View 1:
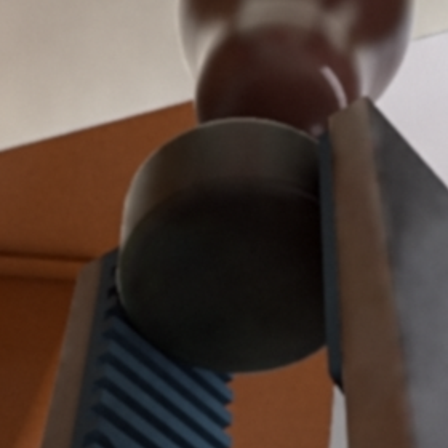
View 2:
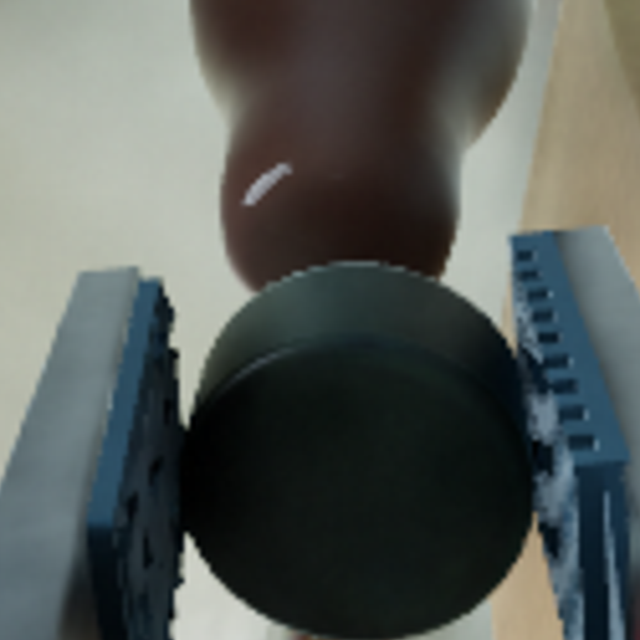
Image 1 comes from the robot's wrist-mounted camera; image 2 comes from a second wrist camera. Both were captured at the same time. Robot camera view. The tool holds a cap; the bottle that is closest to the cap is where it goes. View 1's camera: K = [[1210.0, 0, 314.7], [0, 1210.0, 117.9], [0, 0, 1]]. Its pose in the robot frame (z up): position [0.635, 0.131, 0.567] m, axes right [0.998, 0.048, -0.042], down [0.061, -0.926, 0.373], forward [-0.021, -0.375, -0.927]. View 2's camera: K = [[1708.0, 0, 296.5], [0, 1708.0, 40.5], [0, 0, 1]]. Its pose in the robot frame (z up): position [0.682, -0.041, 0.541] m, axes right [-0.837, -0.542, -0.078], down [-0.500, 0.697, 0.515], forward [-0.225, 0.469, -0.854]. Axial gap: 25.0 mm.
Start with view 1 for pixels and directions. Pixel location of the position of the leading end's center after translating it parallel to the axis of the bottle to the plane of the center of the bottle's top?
[257, 143]
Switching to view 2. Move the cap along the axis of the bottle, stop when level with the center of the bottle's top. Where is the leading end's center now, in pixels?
[373, 246]
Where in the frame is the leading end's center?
[363, 408]
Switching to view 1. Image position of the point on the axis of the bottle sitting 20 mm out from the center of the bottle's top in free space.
[263, 175]
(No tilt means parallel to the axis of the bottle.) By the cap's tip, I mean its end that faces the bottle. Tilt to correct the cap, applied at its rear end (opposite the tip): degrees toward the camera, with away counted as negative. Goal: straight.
8°
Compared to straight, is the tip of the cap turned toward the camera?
Yes
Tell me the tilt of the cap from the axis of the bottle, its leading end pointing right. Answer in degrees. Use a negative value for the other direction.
-8
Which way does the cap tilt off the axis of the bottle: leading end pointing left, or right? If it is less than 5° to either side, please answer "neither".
Left
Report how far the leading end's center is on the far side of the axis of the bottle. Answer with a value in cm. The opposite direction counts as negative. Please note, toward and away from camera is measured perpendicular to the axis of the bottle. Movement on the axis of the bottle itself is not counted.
0.41
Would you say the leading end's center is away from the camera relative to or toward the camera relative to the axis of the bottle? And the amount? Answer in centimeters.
0.41 cm away
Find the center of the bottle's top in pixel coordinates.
[274, 121]
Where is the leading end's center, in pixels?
[241, 215]
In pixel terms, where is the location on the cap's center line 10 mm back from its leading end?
[242, 260]
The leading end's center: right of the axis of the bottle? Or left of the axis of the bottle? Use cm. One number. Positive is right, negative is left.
-0.19
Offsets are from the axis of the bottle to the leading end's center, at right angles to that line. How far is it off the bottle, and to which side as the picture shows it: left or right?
1.9 mm to the left
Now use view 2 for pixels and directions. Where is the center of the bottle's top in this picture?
[334, 257]
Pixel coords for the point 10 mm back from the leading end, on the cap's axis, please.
[357, 467]
